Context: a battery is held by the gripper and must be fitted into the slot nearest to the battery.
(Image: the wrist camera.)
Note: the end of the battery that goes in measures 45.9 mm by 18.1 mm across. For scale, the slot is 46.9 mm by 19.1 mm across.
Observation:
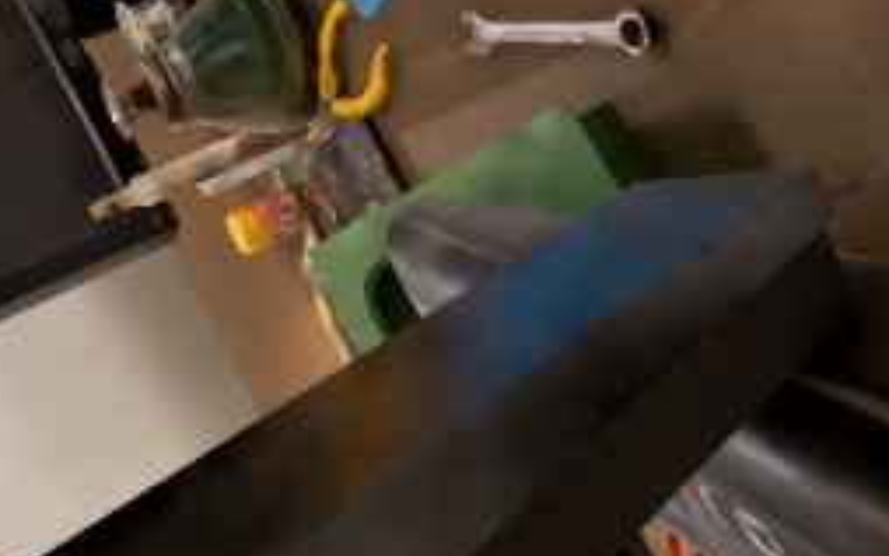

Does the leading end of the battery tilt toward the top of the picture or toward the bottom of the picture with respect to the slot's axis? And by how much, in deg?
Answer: Up, 9 degrees
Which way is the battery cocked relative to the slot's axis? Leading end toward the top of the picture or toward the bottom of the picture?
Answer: Up
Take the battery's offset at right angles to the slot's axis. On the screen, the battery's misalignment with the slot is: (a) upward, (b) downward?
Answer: (a) upward
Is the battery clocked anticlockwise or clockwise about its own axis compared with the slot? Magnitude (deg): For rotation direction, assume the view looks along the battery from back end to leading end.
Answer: 0 degrees
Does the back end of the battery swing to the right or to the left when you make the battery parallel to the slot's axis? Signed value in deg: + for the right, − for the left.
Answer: -18
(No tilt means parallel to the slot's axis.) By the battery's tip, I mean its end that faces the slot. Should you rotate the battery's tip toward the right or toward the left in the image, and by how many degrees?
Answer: Toward the right, 18°
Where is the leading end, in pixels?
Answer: (446, 289)
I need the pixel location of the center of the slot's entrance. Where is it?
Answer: (427, 338)
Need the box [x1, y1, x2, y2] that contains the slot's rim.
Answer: [364, 246, 505, 432]
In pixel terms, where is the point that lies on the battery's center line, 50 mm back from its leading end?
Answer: (524, 325)
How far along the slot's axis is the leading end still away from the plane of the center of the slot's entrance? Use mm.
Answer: Hard to tell when looking along the axis: probably 6 to 30 mm. A look from the side would help.
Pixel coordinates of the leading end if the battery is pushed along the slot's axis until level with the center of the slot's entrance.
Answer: (447, 290)
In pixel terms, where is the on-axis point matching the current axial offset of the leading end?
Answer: (426, 340)
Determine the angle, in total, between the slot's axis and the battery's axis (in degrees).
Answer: 20 degrees
